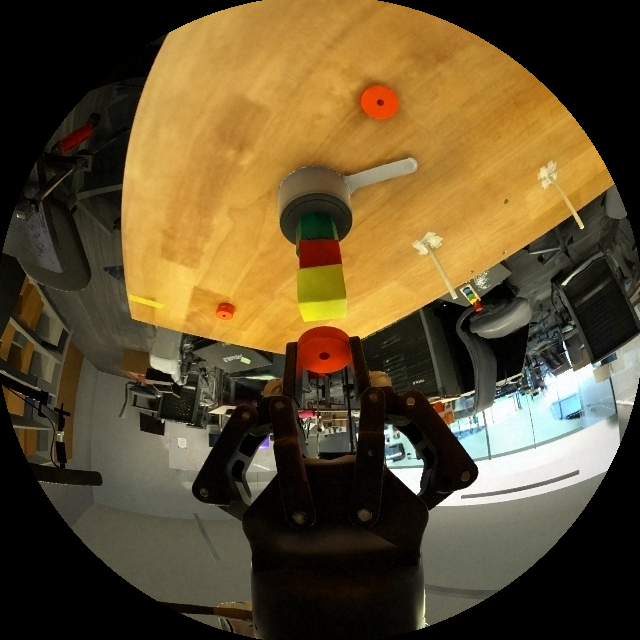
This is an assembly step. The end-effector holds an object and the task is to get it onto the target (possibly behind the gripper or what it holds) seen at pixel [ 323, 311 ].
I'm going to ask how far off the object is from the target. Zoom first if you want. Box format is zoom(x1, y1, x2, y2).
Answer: zoom(250, 260, 370, 380)
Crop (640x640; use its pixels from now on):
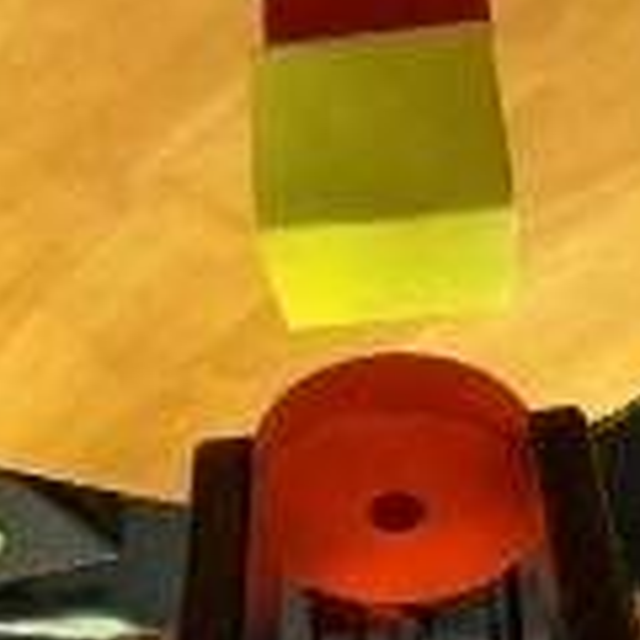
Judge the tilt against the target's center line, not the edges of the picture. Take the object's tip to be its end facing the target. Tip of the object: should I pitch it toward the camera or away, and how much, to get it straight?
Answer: Toward, 21°
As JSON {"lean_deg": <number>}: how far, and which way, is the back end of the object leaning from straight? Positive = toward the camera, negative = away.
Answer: {"lean_deg": 21}
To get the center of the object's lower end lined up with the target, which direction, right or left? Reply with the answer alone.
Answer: Right
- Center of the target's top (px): (393, 275)
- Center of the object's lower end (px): (395, 454)
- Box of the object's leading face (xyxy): [251, 346, 539, 545]
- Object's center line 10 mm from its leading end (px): (399, 515)
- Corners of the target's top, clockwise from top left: (252, 235), (517, 205), (516, 310), (287, 334)
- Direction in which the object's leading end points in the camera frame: [-0.03, -0.65, 0.76]
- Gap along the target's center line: 27 mm
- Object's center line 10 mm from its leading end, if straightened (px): (401, 530)
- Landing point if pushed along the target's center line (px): (380, 267)
